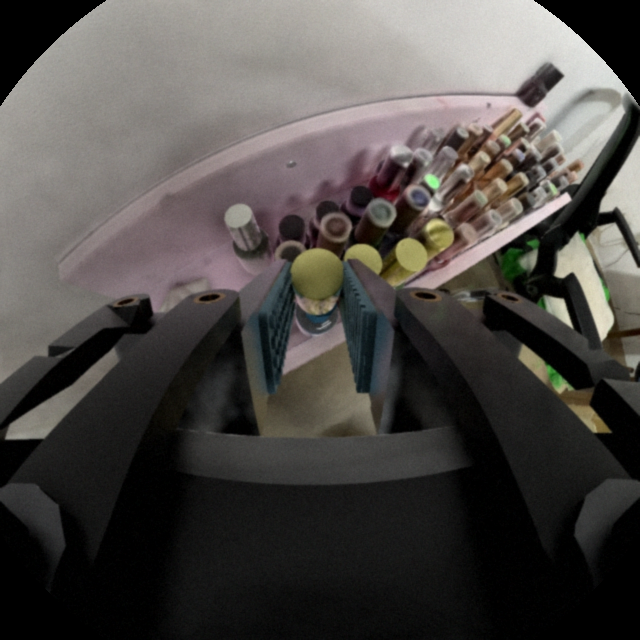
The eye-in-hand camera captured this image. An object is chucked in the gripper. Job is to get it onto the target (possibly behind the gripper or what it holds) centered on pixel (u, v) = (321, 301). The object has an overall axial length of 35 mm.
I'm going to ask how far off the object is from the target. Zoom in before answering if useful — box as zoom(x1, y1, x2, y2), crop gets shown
zoom(270, 250, 370, 350)
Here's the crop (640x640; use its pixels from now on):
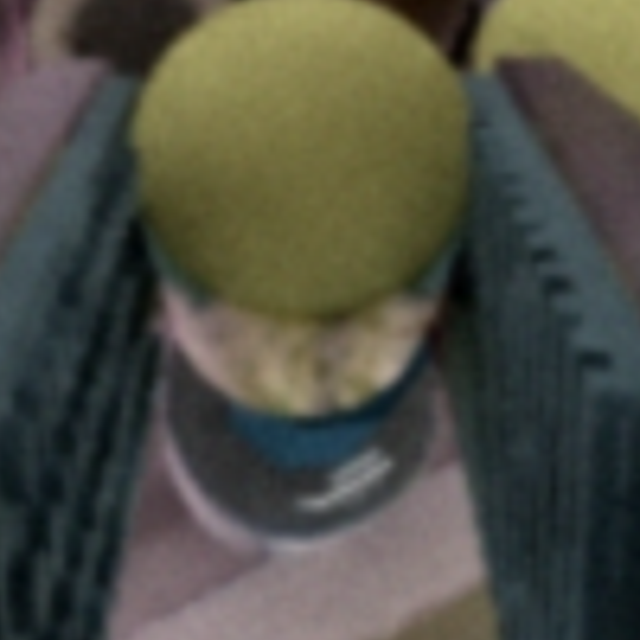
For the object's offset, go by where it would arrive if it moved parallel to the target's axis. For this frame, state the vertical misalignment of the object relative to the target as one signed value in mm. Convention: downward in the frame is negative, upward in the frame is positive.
+3.4 mm
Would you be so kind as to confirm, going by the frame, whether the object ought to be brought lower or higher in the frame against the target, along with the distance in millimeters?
Lower, 3.4 mm
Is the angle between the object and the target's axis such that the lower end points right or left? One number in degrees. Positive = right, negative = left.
3
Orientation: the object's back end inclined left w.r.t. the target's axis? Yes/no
yes
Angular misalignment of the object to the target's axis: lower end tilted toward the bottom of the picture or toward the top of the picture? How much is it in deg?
down, 1°
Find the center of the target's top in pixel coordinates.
[330, 331]
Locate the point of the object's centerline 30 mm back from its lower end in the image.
[303, 171]
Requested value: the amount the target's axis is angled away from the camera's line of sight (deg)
11°
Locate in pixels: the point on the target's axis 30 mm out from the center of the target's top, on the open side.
[366, 246]
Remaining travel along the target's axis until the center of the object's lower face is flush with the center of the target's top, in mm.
Hard to tell from nearly end-on: probably 0 to 6 mm. A side view would help.
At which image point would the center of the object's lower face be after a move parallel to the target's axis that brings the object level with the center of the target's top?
[299, 289]
